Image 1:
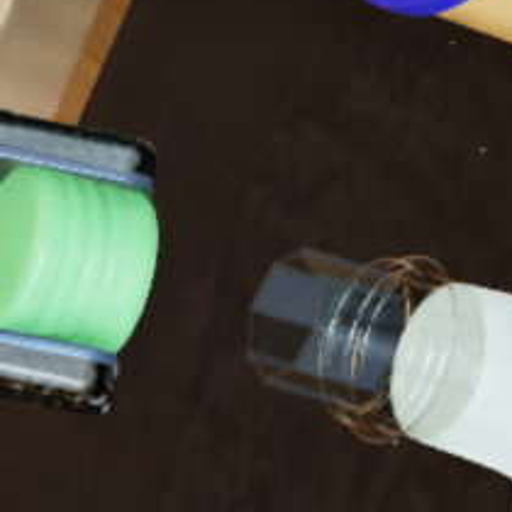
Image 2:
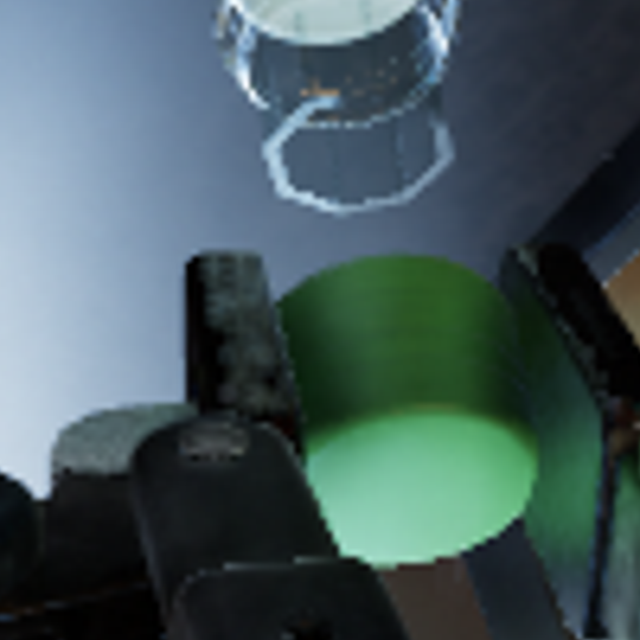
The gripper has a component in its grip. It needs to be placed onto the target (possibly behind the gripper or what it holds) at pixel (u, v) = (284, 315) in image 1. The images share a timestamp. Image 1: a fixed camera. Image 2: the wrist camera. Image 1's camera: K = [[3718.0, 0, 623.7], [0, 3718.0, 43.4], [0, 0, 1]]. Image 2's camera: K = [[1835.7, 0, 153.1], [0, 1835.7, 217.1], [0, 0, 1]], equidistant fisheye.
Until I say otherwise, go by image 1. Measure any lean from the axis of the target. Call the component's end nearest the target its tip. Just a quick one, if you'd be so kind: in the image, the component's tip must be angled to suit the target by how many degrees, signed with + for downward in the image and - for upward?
+2°
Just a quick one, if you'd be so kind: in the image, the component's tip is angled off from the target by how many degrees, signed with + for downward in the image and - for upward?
-2°
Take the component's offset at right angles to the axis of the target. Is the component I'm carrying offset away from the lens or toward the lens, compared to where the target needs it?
It's offset away from the lens.
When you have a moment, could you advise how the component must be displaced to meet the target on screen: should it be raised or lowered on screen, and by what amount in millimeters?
Raised, 1.7 mm
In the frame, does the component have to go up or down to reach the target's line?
It has to go up in the frame.
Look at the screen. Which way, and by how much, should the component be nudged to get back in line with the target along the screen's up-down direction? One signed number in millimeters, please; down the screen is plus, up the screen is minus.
-1.7 mm
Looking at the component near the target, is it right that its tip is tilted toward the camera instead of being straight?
Yes
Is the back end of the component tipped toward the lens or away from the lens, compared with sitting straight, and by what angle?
Away from the lens, 6°
